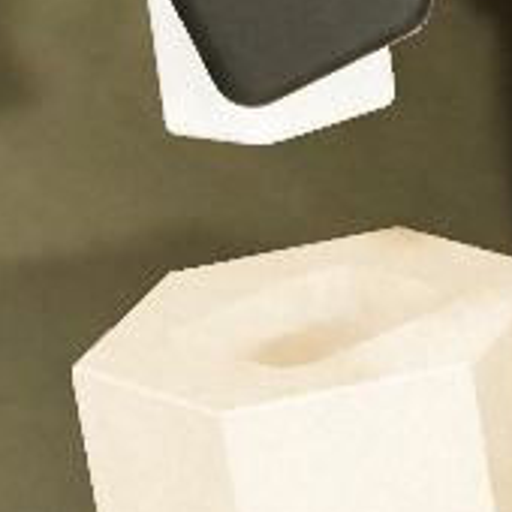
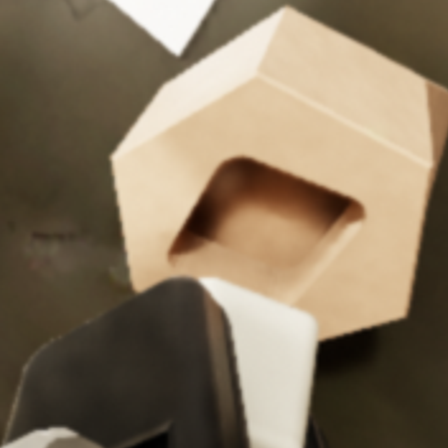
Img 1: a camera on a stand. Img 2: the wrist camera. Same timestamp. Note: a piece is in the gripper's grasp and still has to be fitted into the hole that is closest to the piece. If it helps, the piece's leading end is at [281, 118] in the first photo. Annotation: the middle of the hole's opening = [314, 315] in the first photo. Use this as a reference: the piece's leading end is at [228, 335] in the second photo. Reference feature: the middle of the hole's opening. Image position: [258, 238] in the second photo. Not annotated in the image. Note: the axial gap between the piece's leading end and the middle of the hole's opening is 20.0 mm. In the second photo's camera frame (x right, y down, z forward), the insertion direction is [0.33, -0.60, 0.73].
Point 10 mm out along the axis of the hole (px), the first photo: [297, 217]
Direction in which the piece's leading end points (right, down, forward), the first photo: [0.11, 0.96, 0.24]
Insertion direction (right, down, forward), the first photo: [0.14, 0.94, 0.31]
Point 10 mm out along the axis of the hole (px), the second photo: [245, 282]
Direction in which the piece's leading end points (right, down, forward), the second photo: [0.32, -0.66, 0.68]
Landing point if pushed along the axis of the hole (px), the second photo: [256, 238]
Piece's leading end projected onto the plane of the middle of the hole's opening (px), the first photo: [315, 316]
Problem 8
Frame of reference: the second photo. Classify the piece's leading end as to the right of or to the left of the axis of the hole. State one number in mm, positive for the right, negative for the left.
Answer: -0.2
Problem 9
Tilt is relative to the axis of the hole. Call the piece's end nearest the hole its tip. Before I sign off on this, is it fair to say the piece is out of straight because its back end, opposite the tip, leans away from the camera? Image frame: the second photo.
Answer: Yes
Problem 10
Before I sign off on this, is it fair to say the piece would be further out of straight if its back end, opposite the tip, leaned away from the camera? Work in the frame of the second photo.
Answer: Yes
